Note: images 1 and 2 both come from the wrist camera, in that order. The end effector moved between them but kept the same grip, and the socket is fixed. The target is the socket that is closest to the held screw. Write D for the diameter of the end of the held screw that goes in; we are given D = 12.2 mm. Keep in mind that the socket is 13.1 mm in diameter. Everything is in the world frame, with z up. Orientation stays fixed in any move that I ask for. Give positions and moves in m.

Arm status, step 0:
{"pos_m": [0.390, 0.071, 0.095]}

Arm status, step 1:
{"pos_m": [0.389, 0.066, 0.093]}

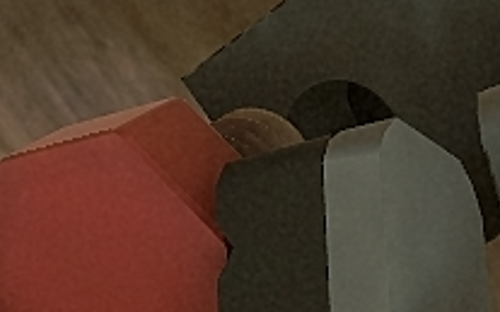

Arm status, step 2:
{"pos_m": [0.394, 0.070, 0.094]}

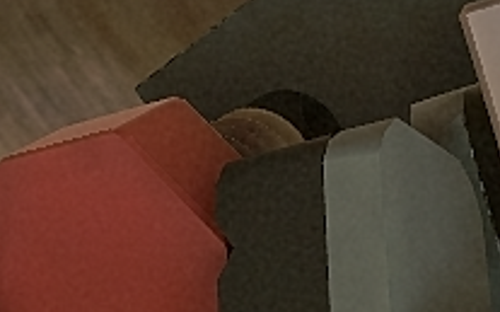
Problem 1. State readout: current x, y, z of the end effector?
[0.394, 0.070, 0.094]
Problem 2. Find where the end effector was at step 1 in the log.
[0.389, 0.066, 0.093]
